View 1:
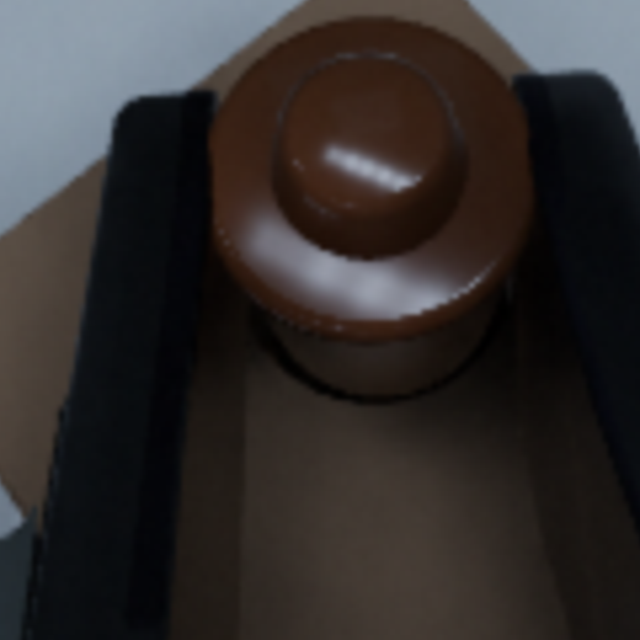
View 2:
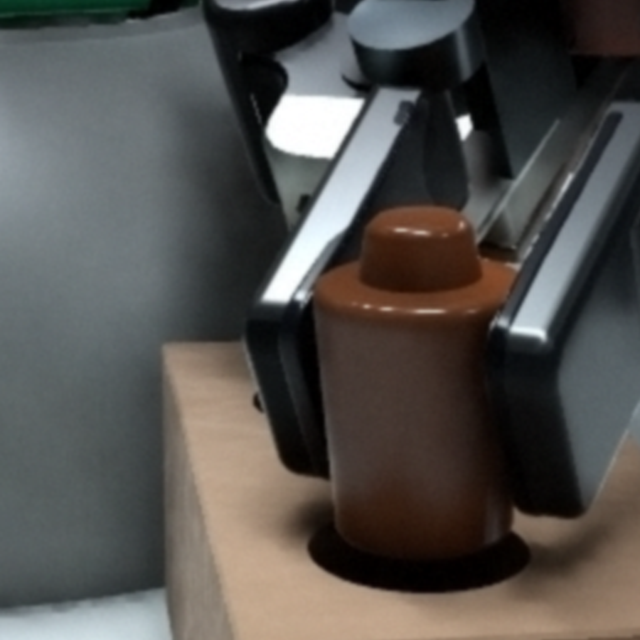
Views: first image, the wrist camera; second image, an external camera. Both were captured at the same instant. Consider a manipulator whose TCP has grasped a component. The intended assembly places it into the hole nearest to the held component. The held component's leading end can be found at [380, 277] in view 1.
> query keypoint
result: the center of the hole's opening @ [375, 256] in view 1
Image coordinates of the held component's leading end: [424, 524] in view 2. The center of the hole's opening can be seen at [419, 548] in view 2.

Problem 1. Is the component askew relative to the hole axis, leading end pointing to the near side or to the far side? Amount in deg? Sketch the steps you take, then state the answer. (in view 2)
Leading end at [424, 524]
20 mm back along its center line: [421, 323]
If it were straight, that would be at [431, 321]
The difference has a component of 1.9 px to the near side
At about 2.9 px/mm, that's 1.9 / 2.9 = 0.7 mm
Its back end leans asin(0.7 / 20) = 2° that way, so its leading end points to the far side
Answer: far side, 2°
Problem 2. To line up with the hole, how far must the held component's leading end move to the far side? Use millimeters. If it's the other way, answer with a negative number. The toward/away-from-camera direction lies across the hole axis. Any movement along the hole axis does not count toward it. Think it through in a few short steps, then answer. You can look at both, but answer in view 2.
View 2: leading end at [424, 524], hole at [419, 548]
View 1: leading end at [380, 277], hole at [375, 256]
Let g be the gap along the axis, d the offset away from view 2's camera, and s the offset to the right in view 2
s ≈ 0.4 mm
In view 2 it looks 2.3 mm out along the axis: 0.93 g + 0.38 d = 2.3
In view 1 it looks -1.5 mm out along the axis: 0.23 g - 0.95 d - 0.23 s = -1.5
Solving: g = 1.7 mm, d = 1.9 mm
Answer: -1.9
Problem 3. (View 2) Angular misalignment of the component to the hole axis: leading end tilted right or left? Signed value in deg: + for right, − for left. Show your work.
Leading end at [424, 524]
20 mm back along its center line: [421, 323]
If it were straight, that would be at [431, 321]
The difference has a component of 10.5 px left
At about 10.93 px/mm, that's 10.5 / 10.93 = 1.0 mm
Its back end leans asin(1.0 / 20) = 3° that way, so its leading end points right
Answer: 3
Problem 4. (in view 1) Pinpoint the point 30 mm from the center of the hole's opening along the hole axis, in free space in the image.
[342, 131]
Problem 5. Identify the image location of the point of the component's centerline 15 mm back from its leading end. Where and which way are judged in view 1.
[373, 214]
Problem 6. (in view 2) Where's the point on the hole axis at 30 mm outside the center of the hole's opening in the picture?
[429, 237]
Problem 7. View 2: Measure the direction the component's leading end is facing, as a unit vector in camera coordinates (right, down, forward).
[0.03, 0.93, 0.37]
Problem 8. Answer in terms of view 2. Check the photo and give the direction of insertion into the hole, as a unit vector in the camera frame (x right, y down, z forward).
[-0.02, 0.94, 0.35]
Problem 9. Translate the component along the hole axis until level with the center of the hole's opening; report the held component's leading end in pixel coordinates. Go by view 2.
[424, 541]
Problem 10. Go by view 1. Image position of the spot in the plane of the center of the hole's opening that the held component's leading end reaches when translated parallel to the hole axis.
[382, 282]
